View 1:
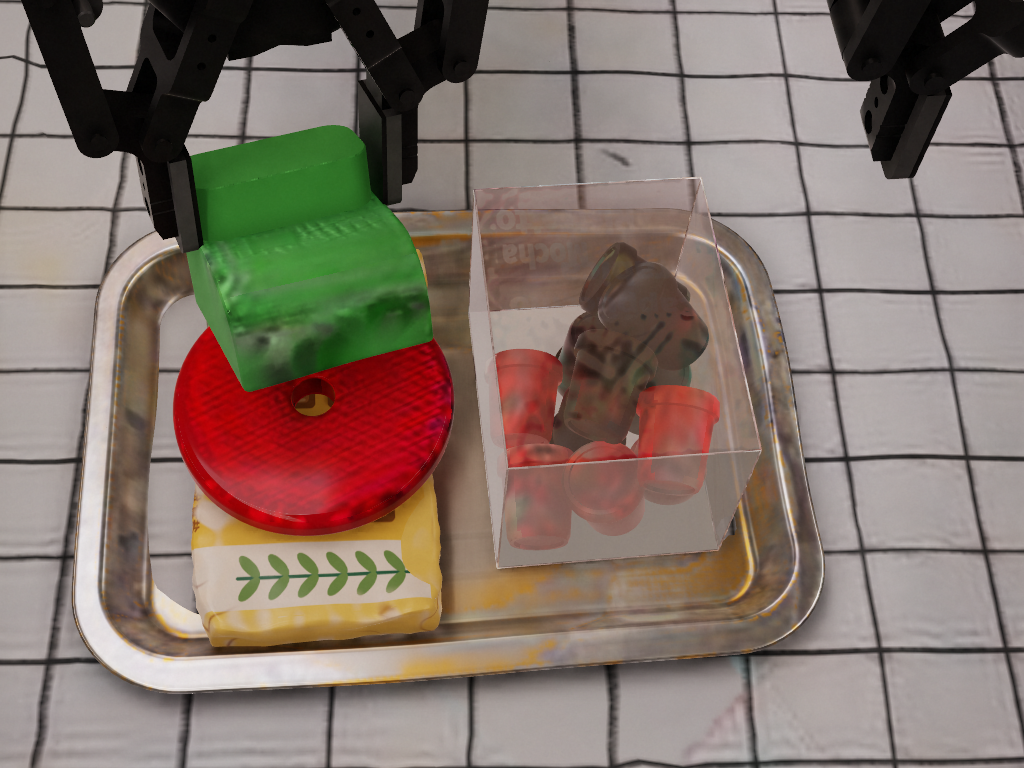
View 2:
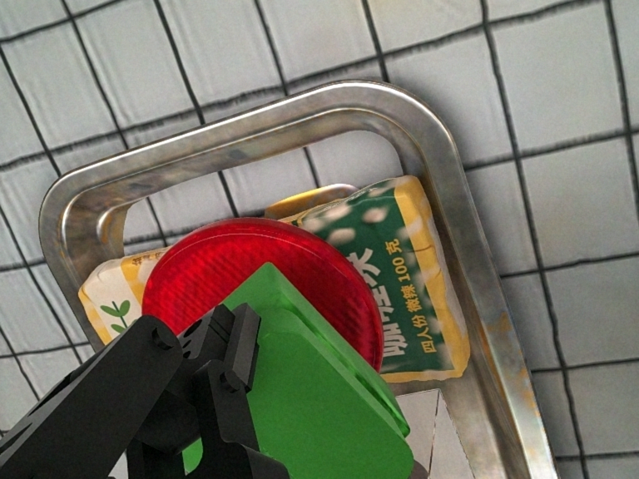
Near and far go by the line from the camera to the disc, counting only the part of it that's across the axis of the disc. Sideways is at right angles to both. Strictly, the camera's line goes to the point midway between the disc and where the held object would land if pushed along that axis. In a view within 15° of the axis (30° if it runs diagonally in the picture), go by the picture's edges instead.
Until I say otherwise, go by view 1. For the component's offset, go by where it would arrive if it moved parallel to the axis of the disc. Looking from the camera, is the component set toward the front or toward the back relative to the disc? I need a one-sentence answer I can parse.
It is set toward the back.
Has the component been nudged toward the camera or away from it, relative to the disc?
Away from it
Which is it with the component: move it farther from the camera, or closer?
Move it closer to the camera, 12.8 mm.
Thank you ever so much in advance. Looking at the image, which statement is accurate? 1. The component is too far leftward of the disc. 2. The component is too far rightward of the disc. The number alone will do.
2
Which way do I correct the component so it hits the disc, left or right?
left
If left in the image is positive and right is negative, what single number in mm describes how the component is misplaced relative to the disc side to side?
-3.7 mm
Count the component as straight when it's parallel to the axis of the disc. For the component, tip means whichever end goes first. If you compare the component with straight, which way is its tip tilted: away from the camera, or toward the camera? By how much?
Toward the camera, 26.2 degrees
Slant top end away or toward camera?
toward
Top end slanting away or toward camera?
away
